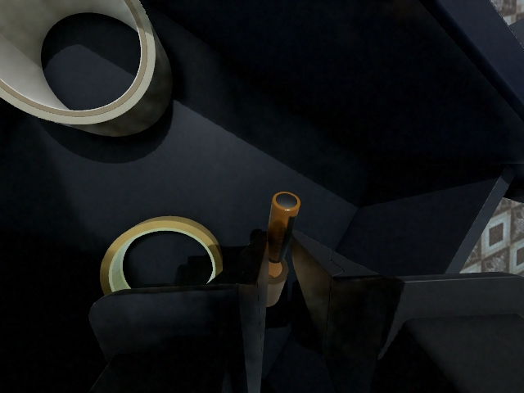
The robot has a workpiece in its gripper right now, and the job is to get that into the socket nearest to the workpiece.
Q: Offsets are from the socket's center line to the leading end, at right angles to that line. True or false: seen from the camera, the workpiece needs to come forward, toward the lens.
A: True
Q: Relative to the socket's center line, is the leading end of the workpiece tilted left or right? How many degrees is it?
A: 0.3° left
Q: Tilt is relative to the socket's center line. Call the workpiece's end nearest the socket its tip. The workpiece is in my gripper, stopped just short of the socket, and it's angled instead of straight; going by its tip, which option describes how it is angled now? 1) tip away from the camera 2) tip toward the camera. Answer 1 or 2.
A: 2
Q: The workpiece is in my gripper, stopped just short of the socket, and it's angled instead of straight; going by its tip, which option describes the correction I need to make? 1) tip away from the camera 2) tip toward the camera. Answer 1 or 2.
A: 1
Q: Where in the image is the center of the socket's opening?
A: (271, 267)
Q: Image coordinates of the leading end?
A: (274, 254)
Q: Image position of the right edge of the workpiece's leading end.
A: (284, 257)
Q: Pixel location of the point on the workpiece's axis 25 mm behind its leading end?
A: (279, 232)
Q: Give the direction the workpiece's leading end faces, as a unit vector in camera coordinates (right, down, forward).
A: [-0.07, 0.76, 0.65]
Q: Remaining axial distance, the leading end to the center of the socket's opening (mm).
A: 14.4 mm
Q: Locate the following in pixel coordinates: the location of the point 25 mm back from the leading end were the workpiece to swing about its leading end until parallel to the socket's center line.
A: (278, 233)
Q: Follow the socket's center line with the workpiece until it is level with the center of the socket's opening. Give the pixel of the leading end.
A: (272, 264)
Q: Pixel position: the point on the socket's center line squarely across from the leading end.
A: (273, 257)
